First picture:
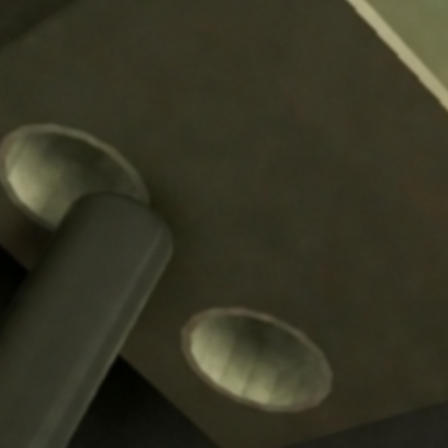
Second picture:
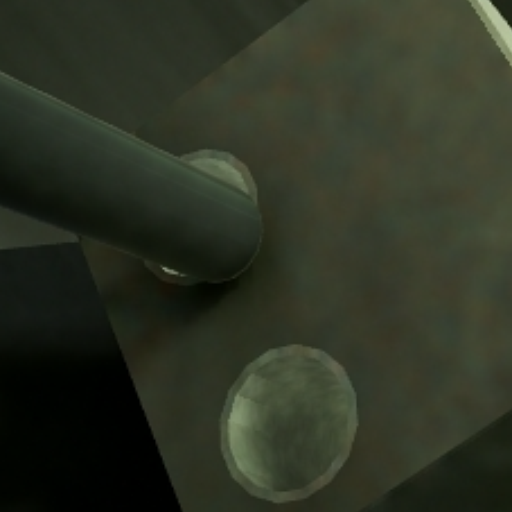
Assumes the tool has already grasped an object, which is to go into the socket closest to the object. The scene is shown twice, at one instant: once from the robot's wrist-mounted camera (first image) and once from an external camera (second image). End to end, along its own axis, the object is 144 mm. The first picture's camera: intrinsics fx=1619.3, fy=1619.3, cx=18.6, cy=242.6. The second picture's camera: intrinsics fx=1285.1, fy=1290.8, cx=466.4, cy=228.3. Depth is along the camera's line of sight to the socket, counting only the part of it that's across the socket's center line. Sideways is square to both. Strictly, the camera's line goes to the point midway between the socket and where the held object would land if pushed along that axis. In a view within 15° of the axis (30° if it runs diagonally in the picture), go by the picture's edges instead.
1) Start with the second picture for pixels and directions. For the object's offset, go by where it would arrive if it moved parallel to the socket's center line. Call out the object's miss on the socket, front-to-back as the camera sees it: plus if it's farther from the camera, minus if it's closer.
-6.5 mm

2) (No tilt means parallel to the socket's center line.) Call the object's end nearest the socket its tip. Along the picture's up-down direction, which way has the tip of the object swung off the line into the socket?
Upward

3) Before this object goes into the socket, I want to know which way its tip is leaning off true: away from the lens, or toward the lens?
Toward the lens

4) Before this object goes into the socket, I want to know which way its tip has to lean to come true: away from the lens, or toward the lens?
Away from the lens
